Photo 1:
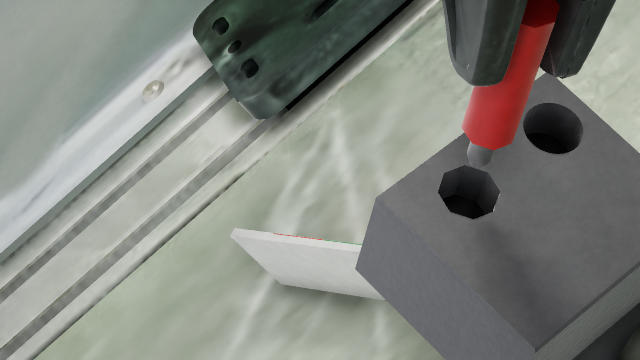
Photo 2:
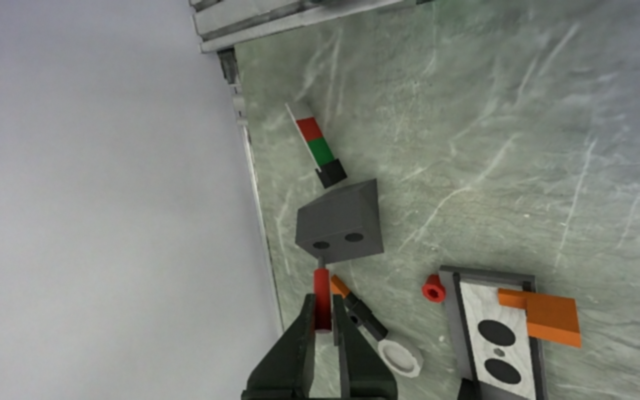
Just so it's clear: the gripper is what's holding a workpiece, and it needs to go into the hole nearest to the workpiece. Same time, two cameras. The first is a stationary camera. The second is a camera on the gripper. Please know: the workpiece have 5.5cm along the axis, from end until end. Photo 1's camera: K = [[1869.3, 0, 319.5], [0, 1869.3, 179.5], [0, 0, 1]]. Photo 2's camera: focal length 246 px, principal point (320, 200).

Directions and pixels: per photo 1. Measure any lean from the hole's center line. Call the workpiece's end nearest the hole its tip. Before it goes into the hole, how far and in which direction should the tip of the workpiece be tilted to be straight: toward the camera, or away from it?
4° away from the camera

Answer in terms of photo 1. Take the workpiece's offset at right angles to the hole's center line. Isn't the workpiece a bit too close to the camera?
No

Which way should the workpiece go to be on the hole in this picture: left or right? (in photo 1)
right

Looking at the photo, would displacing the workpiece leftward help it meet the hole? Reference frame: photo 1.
No

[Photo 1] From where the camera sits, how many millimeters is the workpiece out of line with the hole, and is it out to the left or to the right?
0.6 mm, to the left
